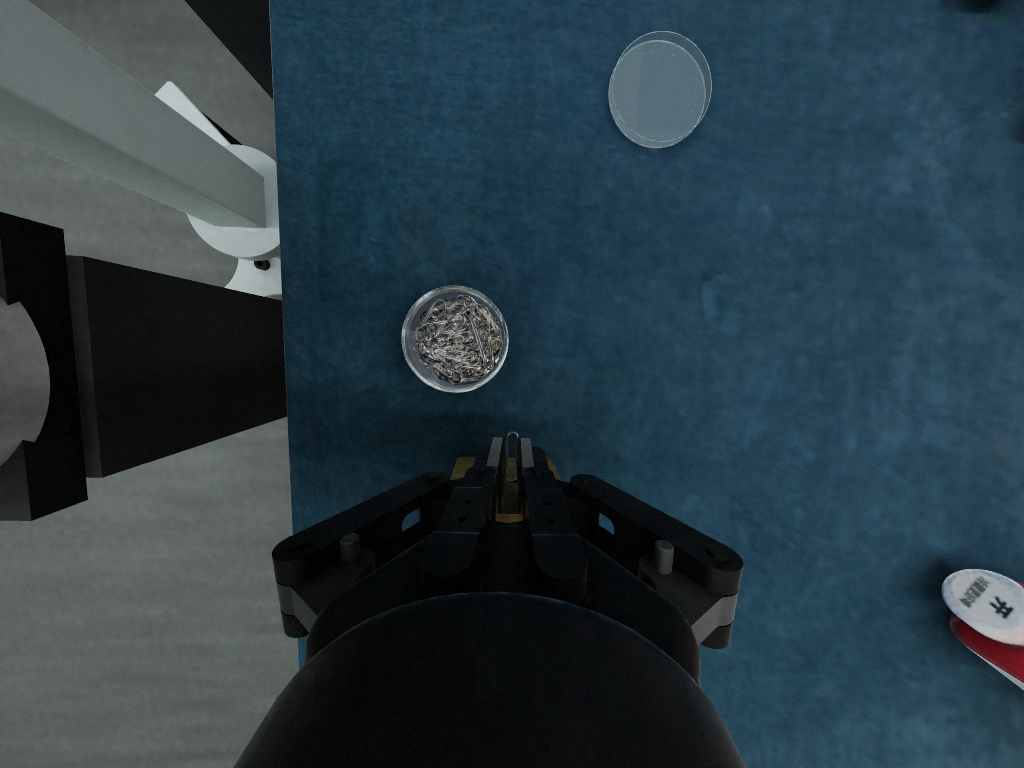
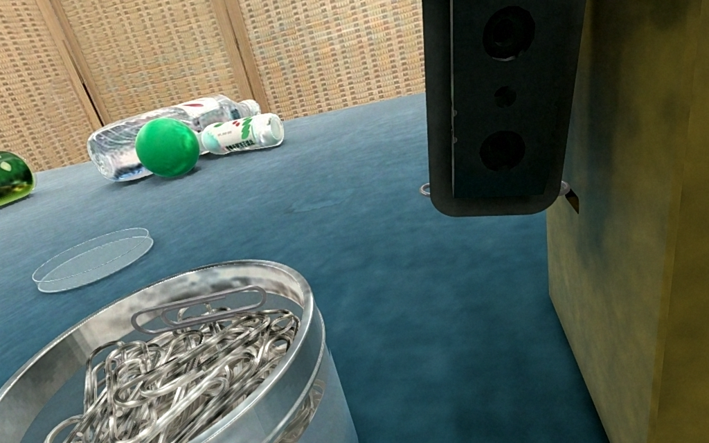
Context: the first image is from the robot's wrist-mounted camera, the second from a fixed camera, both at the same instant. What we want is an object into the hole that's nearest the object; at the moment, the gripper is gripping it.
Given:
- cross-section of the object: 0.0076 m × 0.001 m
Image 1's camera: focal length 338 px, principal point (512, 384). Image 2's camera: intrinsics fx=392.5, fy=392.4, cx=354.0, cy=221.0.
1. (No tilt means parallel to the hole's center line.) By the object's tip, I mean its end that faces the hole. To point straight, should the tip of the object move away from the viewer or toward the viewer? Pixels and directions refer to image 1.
toward
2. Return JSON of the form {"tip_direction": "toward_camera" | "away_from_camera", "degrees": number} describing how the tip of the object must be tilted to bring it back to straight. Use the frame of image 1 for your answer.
{"tip_direction": "toward_camera", "degrees": 6.9}
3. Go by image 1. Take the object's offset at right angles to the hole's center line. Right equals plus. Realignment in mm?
4.1 mm
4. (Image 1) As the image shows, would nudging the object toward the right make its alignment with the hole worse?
No
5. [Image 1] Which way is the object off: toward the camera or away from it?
Toward the camera, 4.7 mm.
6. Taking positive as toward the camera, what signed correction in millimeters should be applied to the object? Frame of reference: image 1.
-4.7 mm
